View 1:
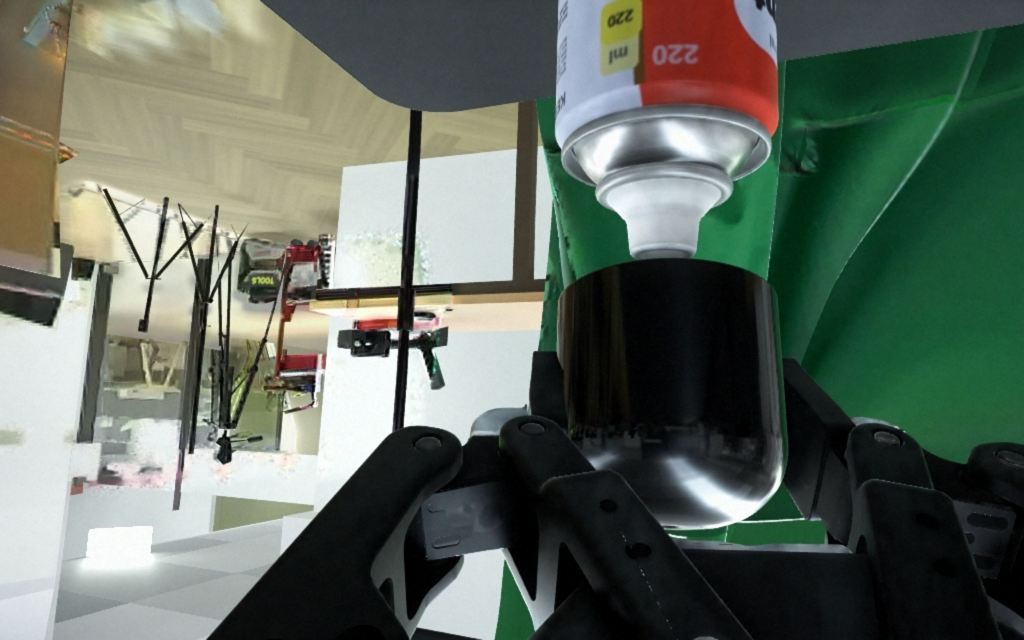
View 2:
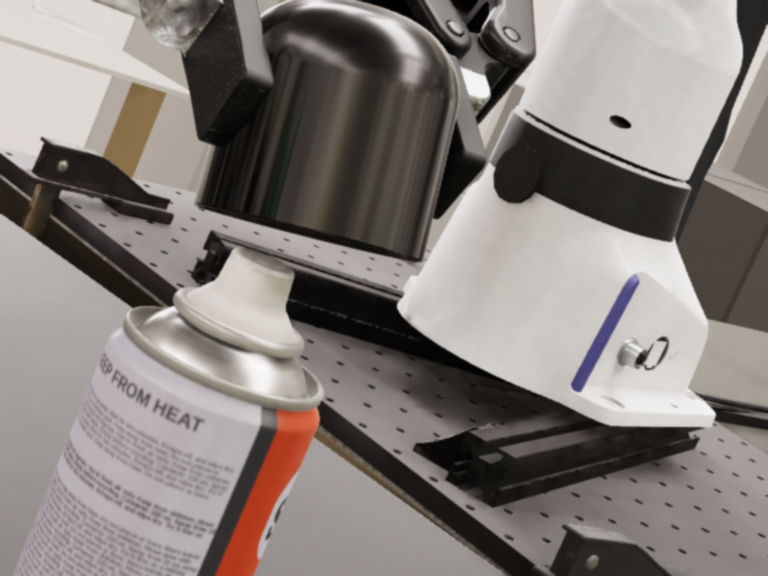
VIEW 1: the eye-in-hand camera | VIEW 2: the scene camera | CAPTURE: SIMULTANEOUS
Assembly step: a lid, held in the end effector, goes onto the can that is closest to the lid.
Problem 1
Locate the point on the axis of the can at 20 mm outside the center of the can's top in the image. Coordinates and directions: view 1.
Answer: [662, 338]
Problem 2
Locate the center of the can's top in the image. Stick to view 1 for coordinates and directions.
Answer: [662, 255]
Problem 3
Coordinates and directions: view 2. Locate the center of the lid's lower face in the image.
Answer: [307, 234]
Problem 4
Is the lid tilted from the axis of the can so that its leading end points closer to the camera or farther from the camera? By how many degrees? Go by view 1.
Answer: Farther, 15°
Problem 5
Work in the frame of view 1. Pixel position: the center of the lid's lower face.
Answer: [663, 307]
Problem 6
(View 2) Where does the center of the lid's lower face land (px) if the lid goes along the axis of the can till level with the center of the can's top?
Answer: [289, 277]
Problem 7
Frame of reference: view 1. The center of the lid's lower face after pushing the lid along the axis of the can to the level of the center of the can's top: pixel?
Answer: [663, 265]
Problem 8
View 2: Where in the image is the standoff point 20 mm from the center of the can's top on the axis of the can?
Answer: [297, 181]
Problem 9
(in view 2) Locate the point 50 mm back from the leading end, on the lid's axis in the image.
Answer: [362, 20]
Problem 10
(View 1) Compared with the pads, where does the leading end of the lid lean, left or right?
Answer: Right
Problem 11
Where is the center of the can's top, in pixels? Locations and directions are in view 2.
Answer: [264, 260]
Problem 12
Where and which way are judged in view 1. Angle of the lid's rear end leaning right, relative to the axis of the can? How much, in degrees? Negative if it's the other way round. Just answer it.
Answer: 1
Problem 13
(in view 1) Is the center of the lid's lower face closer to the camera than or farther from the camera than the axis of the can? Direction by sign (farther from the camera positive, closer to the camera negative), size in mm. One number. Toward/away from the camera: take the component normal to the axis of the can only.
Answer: 10.3
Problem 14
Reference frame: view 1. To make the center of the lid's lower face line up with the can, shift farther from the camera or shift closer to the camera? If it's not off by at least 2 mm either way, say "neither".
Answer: Closer
